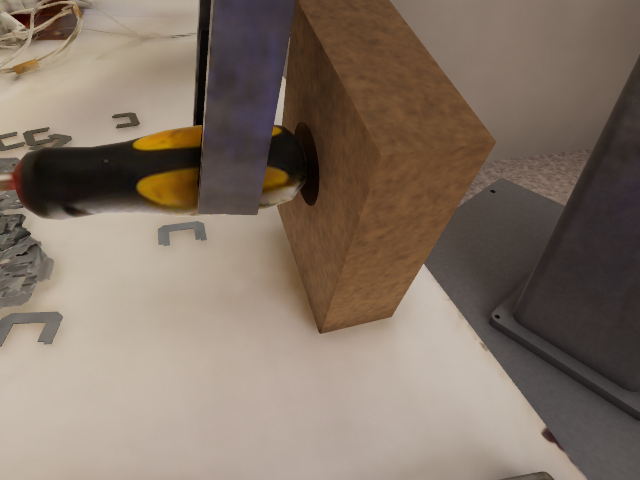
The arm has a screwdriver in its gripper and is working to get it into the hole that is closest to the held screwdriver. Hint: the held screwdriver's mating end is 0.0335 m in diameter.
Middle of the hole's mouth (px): (305, 164)
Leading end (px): (303, 162)
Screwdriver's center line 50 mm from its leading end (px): (170, 174)
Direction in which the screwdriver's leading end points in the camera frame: [0.97, -0.13, 0.22]
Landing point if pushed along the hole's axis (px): (309, 161)
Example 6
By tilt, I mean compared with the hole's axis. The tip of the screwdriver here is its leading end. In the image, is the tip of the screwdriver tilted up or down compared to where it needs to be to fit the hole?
down
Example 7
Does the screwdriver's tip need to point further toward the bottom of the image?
No
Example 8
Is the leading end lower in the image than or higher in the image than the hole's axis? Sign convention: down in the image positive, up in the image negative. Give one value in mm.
-1
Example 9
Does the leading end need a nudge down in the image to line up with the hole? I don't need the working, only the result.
Yes
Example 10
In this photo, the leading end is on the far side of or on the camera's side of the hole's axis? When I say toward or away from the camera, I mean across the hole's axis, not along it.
Camera's side
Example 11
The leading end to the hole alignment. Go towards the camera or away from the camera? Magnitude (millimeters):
Away, 6 mm
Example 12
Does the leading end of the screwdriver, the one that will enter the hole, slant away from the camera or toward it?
toward
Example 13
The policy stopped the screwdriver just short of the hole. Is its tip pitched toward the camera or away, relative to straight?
Its tip is pitched toward the camera.
